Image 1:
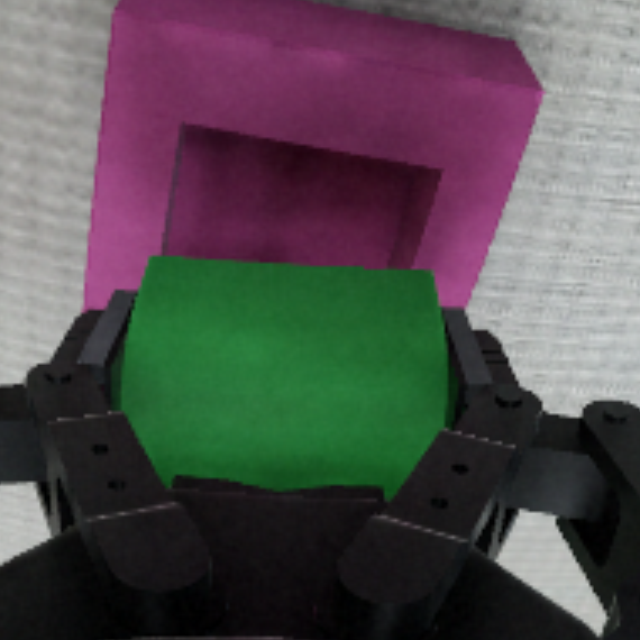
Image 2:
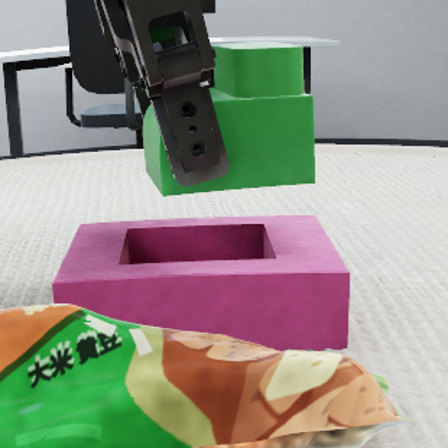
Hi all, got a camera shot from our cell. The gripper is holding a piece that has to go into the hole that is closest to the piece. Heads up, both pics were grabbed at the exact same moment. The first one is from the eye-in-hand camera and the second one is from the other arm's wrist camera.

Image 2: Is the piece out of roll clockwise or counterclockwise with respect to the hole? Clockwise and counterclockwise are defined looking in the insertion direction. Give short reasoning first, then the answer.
Across its leading end, its midline runs from (153, 183) to (296, 170)
Matched to the hole, that would run from (153, 181) to (298, 172)
So it's rolled about 8° counterclockwise
Answer: Counterclockwise
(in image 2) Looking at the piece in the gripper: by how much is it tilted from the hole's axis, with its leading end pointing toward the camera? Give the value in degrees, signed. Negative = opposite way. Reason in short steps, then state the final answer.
If it were straight, the piece would be seen about 80° from end-on
It's seen about 79° from end-on
Its back end leans 80 - 79 = 1° toward the camera, so its leading end points away from the camera
Answer: -1
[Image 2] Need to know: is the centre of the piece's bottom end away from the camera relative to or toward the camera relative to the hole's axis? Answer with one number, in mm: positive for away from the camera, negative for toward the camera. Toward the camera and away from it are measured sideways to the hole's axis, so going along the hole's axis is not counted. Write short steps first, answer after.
Image 2: leading end at (225, 175), hole at (196, 242)
Image 1: leading end at (284, 371), hole at (287, 254)
Let g be the gap along the axis, d the offset away from image 2's camera, and s the offset to the right in image 2
s ≈ 13.5 mm
In image 2 it looks 29.1 mm out along the axis: 0.97 g + 0.25 d = 29.1
In image 1 it looks 0.7 mm across the axis (right is positive): 0.99 d - 0.17 s = 0.7
Solving: g = 29.2 mm, d = 3.0 mm
Answer: +3.0
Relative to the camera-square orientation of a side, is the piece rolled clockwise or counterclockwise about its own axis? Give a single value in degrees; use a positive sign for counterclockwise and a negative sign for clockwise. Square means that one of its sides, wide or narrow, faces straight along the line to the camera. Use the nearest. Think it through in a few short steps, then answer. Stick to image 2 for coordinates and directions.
Across its leading end, its midline runs from (153, 183) to (296, 170)
Square to the camera, that would run from (153, 180) to (298, 172)
So it's rolled about 10° counterclockwise
Answer: +10
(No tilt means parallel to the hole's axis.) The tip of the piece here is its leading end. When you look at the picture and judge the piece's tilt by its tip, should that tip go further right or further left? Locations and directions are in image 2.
The tip should go further left.
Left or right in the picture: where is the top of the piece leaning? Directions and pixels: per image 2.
Left
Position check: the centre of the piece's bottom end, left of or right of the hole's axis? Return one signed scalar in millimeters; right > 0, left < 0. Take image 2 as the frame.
+13.5
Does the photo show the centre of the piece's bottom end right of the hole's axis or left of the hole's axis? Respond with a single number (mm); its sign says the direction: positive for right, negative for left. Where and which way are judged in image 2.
+13.5
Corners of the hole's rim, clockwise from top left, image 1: (180, 121), (443, 169), (378, 363), (149, 324)
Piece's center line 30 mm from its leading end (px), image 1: (278, 462)
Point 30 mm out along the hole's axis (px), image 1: (283, 330)
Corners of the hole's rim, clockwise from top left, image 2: (127, 228), (264, 223), (276, 259), (118, 265)
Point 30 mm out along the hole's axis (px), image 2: (194, 176)
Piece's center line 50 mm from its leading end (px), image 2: (219, 64)
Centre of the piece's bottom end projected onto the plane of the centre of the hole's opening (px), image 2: (227, 239)
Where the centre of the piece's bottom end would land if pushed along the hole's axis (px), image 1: (288, 296)
